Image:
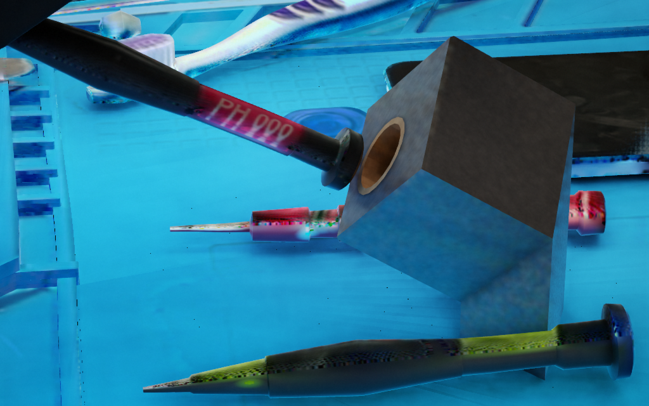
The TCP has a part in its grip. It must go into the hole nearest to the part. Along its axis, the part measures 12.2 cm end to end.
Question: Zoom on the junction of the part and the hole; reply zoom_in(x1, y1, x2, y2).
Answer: zoom_in(150, 0, 440, 290)
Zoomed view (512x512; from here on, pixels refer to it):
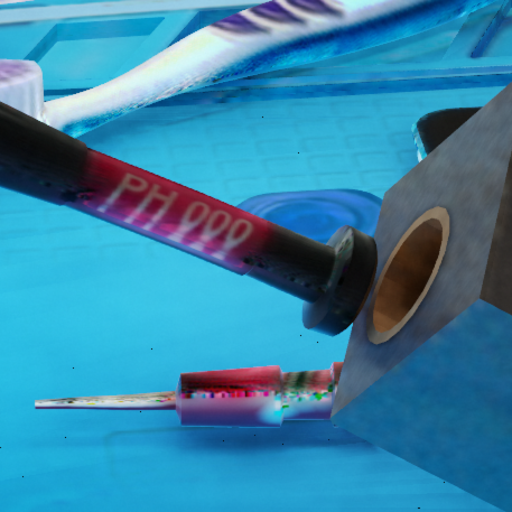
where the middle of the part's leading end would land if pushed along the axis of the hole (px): (374, 298)
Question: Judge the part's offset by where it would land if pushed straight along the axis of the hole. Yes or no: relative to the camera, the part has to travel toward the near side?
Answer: Yes
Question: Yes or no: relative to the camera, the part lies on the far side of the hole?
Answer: Yes
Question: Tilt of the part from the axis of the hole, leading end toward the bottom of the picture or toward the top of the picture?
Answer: up
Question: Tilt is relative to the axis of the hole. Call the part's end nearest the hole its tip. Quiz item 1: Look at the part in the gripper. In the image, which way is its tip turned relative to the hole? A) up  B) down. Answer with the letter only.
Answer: A
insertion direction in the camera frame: [0.84, 0.44, 0.32]
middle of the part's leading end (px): (356, 288)
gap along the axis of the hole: 2.9 mm
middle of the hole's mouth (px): (407, 275)
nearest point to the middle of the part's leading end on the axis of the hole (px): (388, 265)
